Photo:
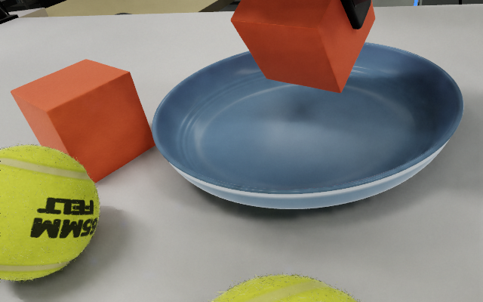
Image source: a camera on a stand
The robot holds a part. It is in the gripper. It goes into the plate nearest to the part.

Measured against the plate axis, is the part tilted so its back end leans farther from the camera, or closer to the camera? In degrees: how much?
28° closer
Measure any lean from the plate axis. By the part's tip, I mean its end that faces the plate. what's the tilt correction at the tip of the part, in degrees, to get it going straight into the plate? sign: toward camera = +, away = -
+28°
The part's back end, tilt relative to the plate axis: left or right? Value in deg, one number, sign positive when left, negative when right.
14
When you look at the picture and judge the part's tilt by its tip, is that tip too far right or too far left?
The tip is too far right.
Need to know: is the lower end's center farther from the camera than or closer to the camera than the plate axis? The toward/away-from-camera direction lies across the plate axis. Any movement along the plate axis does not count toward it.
farther
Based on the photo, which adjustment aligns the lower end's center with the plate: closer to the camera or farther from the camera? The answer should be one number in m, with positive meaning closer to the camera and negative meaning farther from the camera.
0.0304
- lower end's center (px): (319,50)
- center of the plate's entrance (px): (296,93)
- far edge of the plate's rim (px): (296,42)
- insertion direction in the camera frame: [0.15, 0.81, 0.57]
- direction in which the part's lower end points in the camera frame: [0.42, 0.41, 0.81]
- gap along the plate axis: 0.0172 m
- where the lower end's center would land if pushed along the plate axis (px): (319,72)
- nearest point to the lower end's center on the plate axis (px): (294,70)
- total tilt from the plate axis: 31°
